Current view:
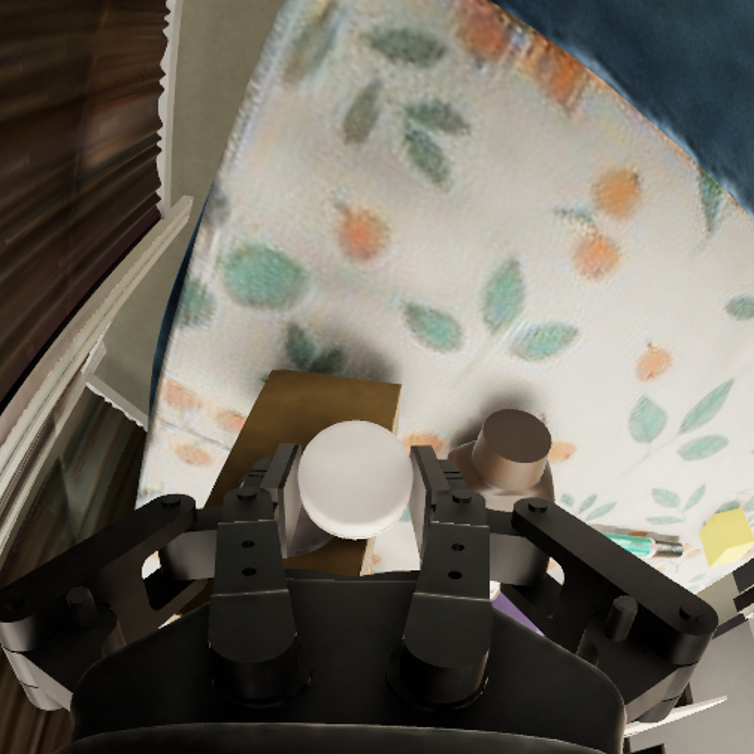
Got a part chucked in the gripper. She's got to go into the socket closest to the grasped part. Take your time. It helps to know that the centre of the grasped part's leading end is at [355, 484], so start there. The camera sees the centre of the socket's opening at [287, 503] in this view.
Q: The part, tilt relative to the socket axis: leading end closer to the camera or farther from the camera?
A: farther

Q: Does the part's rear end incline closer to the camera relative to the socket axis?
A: yes
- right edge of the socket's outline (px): [343, 497]
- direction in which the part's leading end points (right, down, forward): [0.05, 0.45, 0.89]
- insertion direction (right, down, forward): [0.04, 0.74, 0.67]
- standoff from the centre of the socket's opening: 9 mm
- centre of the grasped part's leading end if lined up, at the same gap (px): [284, 487]
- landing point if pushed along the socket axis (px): [355, 500]
